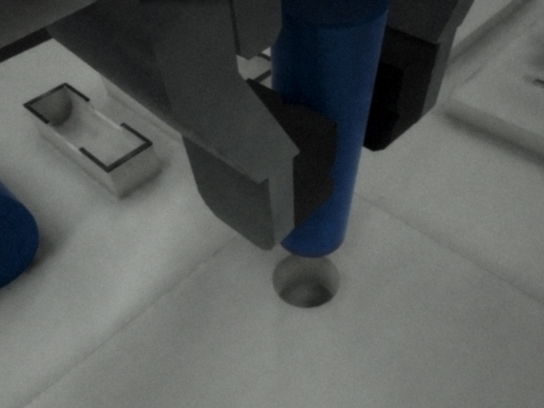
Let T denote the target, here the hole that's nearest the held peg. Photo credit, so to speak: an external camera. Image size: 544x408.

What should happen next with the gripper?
Swing the held peg's top 2° left, pivoting on its bottom. Shift the held peg 0.6 mm left and 3.2 mm toward the camera. Then slide it straight in.

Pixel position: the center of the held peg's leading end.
(310, 230)

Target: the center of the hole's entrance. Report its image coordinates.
(306, 278)

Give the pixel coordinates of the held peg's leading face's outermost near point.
(309, 259)

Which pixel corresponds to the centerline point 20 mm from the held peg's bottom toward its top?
(316, 164)

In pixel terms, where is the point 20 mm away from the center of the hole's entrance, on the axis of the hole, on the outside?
(307, 225)

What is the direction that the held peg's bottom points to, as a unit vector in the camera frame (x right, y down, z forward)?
[0.02, 0.54, 0.84]

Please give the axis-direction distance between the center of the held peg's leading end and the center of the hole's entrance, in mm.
14.8

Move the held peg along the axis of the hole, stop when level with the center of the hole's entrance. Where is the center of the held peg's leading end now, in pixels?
(308, 268)
